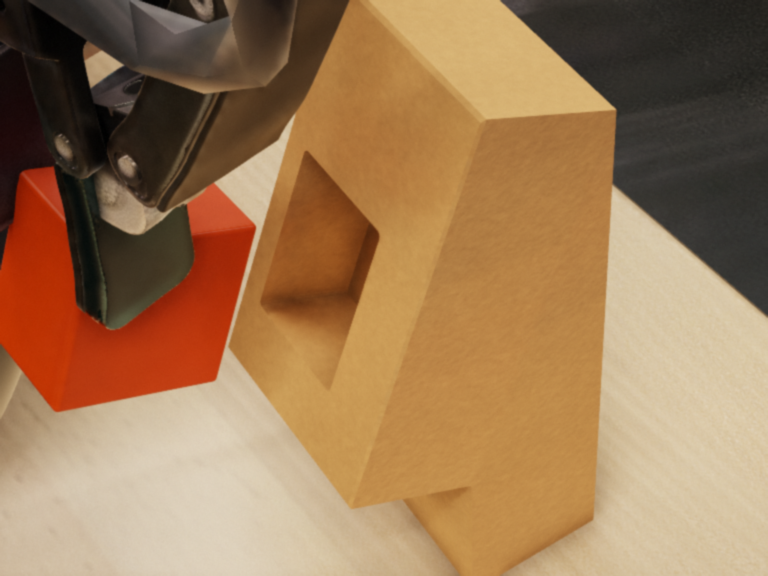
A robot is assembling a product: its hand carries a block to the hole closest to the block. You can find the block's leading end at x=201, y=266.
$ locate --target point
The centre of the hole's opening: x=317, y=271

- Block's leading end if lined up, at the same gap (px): x=220, y=282
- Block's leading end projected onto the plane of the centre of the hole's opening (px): x=297, y=255

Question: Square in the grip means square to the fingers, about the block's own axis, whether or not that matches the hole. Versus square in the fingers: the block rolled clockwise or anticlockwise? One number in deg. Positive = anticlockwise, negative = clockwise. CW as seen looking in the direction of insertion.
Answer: -3

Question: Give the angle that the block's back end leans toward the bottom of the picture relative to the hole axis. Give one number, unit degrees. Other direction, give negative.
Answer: 2

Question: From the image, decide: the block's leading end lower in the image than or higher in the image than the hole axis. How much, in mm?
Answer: Higher, 3.5 mm

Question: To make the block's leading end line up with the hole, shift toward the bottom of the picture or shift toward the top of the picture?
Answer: Down

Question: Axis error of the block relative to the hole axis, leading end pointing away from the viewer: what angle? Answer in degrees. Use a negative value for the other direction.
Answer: 3

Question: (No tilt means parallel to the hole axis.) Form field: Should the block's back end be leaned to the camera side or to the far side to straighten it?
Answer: The back end should be leaned 3° to the far side.

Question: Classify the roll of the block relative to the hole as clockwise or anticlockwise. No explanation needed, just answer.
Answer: Anticlockwise

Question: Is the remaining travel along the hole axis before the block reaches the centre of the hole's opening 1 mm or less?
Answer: No

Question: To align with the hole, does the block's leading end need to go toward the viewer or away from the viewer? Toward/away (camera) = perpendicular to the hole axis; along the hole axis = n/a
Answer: Toward
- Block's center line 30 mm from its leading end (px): x=65, y=287
